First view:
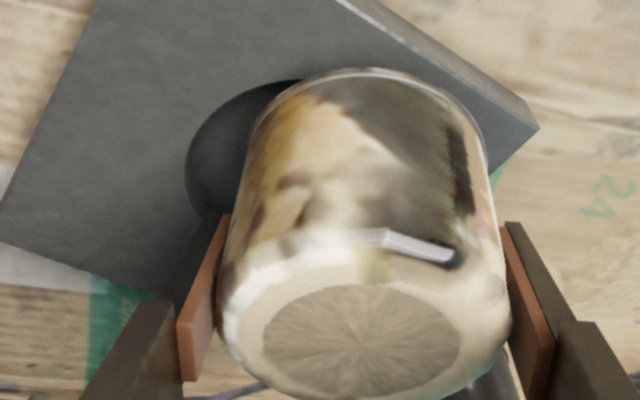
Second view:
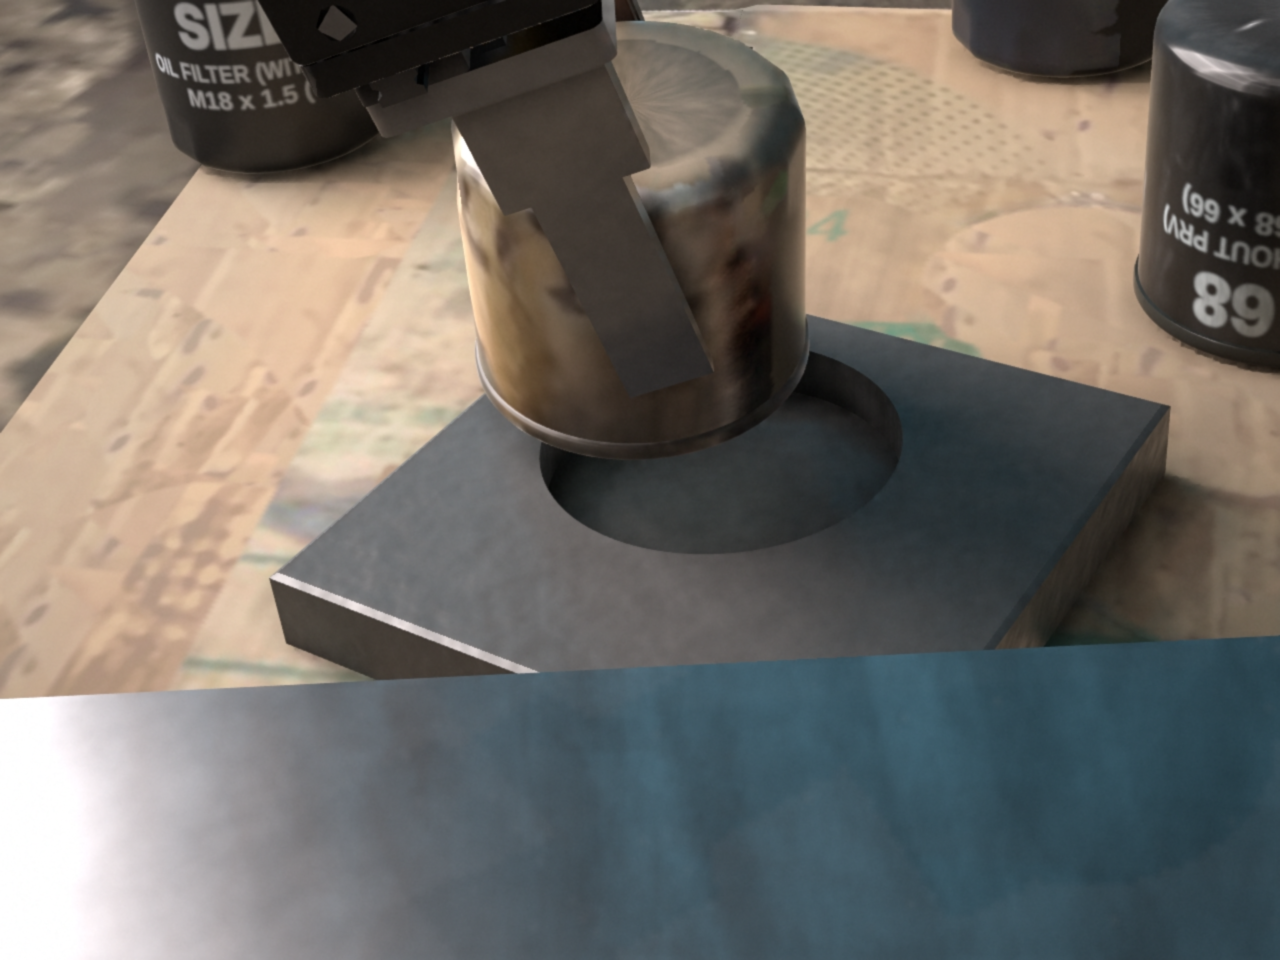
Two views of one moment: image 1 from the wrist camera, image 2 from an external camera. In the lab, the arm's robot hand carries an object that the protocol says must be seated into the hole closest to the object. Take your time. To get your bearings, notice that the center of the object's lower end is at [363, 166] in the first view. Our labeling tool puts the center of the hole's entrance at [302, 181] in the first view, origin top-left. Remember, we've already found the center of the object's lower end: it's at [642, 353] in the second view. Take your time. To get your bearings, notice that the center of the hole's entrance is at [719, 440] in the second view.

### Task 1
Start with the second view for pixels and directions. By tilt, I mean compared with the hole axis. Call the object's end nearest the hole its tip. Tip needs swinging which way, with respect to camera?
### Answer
Toward the camera.
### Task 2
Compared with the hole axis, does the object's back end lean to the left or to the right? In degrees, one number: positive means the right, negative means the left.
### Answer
1.8
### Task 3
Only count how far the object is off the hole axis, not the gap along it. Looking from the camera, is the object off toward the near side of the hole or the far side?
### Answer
Far side
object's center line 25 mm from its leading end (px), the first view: [362, 229]
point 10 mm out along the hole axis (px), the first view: [304, 202]
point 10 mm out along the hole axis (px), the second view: [716, 399]
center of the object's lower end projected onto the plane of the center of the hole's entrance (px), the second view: [647, 398]
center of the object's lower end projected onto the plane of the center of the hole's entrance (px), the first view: [359, 142]
